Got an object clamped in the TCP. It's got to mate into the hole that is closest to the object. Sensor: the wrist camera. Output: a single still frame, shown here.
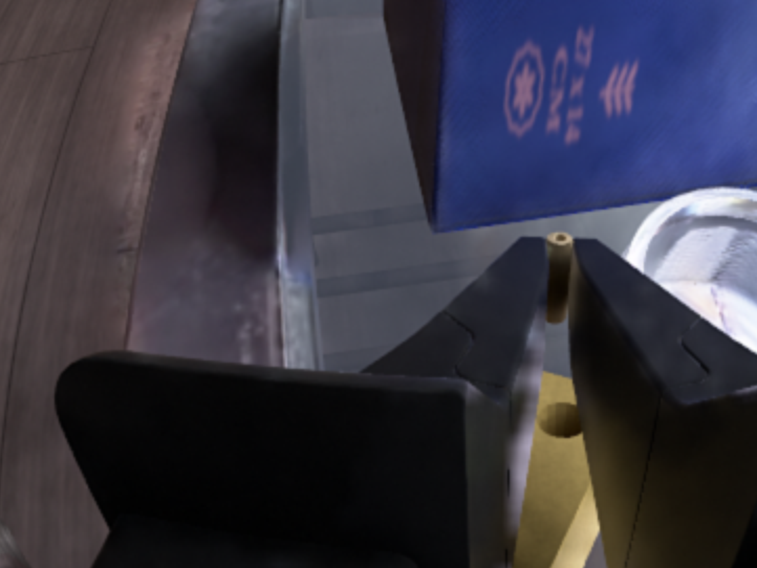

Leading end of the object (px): [554, 317]
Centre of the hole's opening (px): [562, 419]
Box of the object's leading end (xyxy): [541, 310, 566, 325]
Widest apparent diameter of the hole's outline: 52 px
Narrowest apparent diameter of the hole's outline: 36 px
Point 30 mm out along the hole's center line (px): [572, 277]
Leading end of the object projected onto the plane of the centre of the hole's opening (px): [550, 397]
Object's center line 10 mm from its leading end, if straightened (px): [556, 267]

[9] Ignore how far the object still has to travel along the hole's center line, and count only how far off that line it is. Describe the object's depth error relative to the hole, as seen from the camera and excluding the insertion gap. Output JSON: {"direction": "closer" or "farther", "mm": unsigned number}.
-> {"direction": "farther", "mm": 5.7}

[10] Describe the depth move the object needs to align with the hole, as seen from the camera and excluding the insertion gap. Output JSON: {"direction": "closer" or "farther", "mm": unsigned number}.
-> {"direction": "closer", "mm": 5.7}

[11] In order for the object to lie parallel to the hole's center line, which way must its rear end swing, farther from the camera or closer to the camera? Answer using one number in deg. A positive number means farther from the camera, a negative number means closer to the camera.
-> 1
